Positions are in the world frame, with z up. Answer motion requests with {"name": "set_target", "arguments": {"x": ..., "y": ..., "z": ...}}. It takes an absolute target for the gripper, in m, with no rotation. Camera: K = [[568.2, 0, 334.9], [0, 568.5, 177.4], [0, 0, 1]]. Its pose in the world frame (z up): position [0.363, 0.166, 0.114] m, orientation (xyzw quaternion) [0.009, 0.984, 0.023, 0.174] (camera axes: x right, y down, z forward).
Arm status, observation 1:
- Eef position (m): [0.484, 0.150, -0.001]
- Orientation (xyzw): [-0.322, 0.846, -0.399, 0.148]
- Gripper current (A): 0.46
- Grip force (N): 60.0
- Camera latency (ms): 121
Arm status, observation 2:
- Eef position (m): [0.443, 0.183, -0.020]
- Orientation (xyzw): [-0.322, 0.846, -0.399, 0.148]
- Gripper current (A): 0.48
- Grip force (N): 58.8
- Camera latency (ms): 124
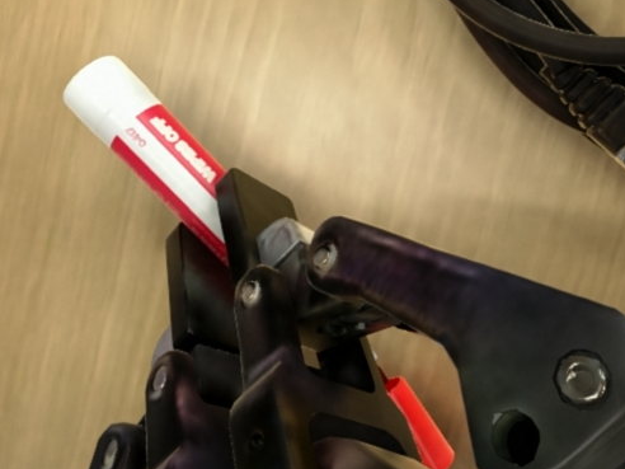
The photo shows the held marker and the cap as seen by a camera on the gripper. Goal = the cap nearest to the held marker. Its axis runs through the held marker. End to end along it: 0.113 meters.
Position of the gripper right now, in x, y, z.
[0.443, 0.183, -0.020]

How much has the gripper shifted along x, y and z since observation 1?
[-0.041, 0.033, -0.019]

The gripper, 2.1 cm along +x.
{"name": "set_target", "arguments": {"x": 0.464, "y": 0.183, "z": -0.020}}
